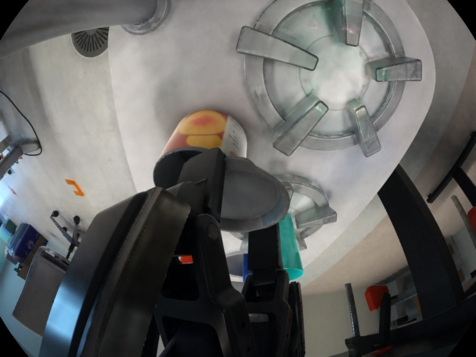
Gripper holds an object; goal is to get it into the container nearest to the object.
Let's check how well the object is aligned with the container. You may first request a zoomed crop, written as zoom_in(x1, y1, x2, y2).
zoom_in(120, 100, 370, 350)
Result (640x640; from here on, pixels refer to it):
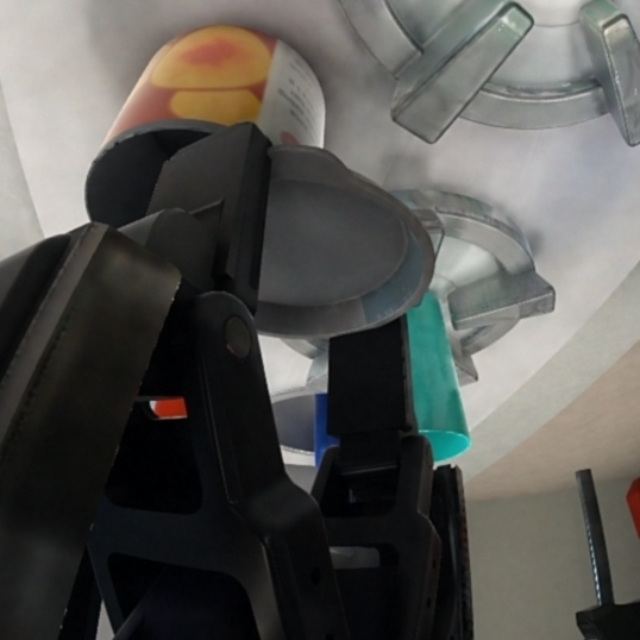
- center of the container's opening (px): x=196, y=226
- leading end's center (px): x=293, y=243
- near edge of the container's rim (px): x=205, y=131
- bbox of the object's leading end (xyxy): [177, 154, 411, 304]
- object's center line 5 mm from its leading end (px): x=291, y=260
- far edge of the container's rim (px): x=191, y=292
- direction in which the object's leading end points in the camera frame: [0.06, -0.73, 0.68]
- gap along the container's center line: 6 mm
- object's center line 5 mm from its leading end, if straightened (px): x=291, y=259
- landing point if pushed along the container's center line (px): x=294, y=224
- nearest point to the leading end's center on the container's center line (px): x=191, y=244

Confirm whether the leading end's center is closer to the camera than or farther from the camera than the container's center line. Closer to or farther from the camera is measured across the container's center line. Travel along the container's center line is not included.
closer

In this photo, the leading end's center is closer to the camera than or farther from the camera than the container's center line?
closer

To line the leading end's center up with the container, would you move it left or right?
left

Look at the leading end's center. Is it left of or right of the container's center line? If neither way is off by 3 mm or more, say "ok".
right

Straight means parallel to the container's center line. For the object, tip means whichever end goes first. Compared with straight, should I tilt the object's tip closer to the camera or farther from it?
Farther from the camera.
